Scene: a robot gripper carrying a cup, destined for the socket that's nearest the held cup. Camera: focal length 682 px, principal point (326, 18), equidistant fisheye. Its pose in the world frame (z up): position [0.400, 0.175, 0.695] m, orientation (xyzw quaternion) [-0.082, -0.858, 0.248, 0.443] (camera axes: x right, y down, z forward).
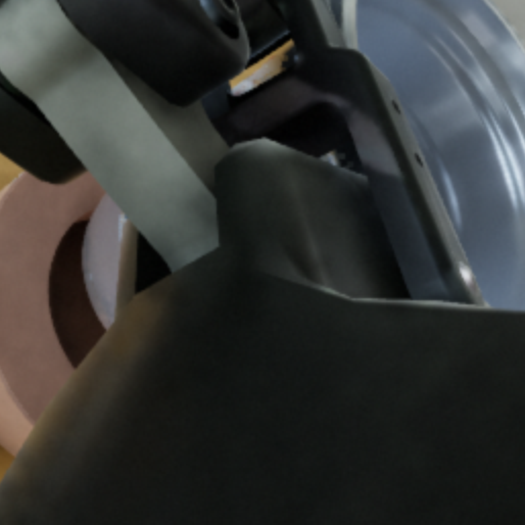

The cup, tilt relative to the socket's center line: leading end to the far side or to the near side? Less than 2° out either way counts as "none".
none
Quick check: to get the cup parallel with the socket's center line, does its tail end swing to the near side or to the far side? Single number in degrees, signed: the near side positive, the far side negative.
-1
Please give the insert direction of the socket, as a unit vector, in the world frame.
[0.00, 0.00, -1.00]
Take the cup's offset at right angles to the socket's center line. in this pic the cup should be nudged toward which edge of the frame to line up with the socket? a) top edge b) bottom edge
b
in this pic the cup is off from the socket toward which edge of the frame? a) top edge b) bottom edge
a
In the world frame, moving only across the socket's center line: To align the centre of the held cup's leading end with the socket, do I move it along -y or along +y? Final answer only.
+y
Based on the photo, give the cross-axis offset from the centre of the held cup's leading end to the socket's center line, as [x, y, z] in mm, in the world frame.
[8.5, 8.2, 0.0]
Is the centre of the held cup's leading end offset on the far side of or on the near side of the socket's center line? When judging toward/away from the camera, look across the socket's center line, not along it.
far side
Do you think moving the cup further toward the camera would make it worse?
No
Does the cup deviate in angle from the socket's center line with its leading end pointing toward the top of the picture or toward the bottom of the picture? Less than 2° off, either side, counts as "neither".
neither
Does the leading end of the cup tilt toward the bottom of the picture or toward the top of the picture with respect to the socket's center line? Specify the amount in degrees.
up, 1°
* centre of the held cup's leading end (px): (169, 273)
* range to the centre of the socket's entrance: 22.5 cm
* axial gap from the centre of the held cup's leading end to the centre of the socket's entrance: 5 mm
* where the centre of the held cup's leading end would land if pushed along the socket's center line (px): (161, 277)
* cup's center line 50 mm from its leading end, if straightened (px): (273, 227)
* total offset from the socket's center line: 12 mm
